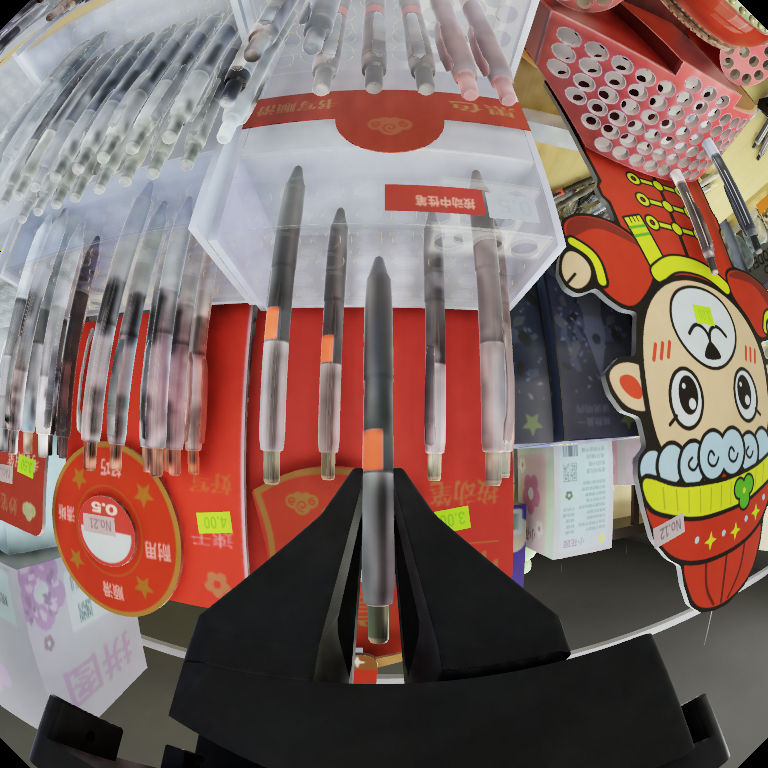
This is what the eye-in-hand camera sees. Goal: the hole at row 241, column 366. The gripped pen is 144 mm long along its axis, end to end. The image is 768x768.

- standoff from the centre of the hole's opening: 4 mm
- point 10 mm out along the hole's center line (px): (366, 261)

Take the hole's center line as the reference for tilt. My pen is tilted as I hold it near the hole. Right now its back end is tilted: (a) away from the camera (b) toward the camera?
b

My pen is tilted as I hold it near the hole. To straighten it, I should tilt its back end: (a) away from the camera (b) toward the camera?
a

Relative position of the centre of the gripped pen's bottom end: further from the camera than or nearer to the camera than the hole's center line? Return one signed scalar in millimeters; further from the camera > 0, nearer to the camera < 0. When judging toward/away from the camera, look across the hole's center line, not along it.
7
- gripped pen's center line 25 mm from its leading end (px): (378, 303)
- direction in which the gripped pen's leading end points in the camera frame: [0.00, -0.91, 0.40]

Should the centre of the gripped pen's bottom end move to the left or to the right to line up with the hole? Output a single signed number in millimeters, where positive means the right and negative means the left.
-5
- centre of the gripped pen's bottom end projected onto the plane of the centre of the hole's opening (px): (378, 250)
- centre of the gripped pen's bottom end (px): (378, 257)
